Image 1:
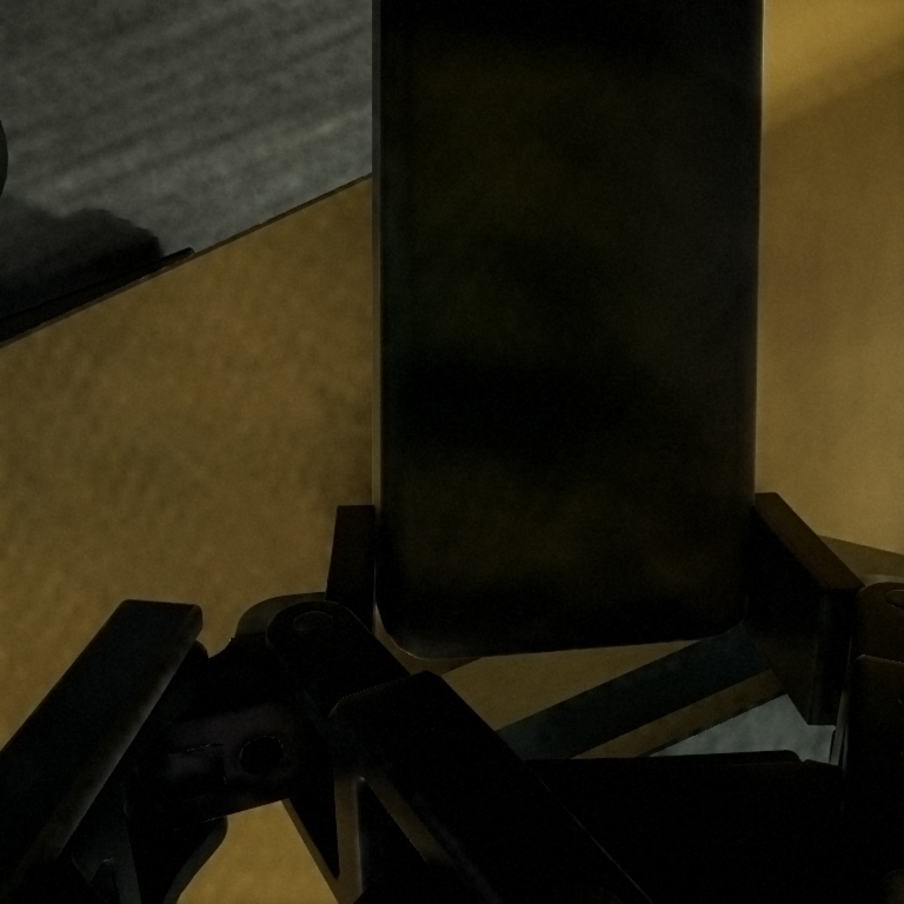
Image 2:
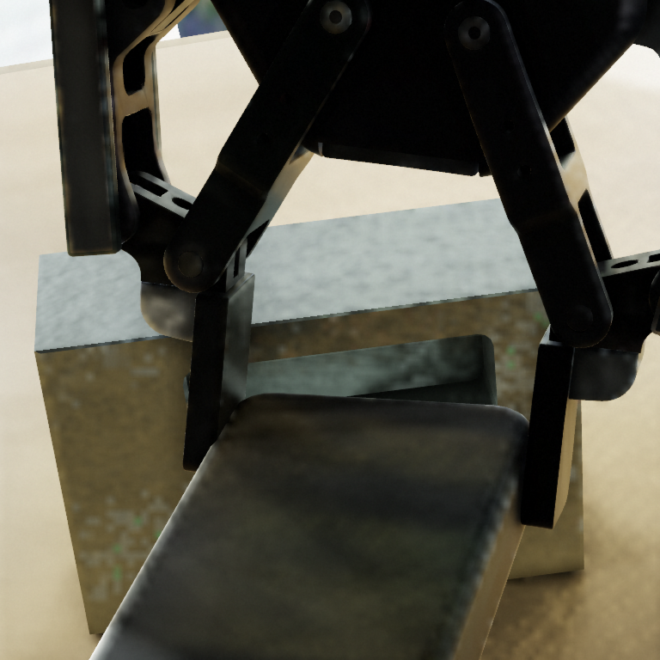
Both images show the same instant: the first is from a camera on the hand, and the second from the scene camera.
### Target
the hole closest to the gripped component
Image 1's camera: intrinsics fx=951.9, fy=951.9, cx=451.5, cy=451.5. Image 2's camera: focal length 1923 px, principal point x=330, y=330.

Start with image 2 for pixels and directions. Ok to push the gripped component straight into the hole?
Not yet. Swing the gripped component's back end 19° to the right and 8° away from the viewer, pivoting on its leading end. Move the gripped component 8.5 mm to the left and 1.7 mm toward the viewer. Then push it straight in.
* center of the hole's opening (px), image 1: x=633, y=698
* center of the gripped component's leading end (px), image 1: x=557, y=636
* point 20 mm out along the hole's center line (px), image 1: x=594, y=594
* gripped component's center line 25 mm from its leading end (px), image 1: x=558, y=496
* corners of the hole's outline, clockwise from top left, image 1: x=447, y=752, x=769, y=610, x=836, y=638, x=468, y=804
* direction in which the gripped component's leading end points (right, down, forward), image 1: [0.01, 0.99, 0.15]
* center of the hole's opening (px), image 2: x=342, y=397
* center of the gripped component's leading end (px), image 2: x=391, y=436
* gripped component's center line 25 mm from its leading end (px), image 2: x=364, y=497
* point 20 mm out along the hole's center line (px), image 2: x=353, y=450
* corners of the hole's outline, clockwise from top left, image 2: x=180, y=371, x=494, y=331, x=498, y=423, x=194, y=462
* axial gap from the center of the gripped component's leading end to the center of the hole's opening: 15.3 mm
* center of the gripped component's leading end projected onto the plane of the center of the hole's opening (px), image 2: x=382, y=395
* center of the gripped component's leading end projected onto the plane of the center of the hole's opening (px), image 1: x=587, y=716
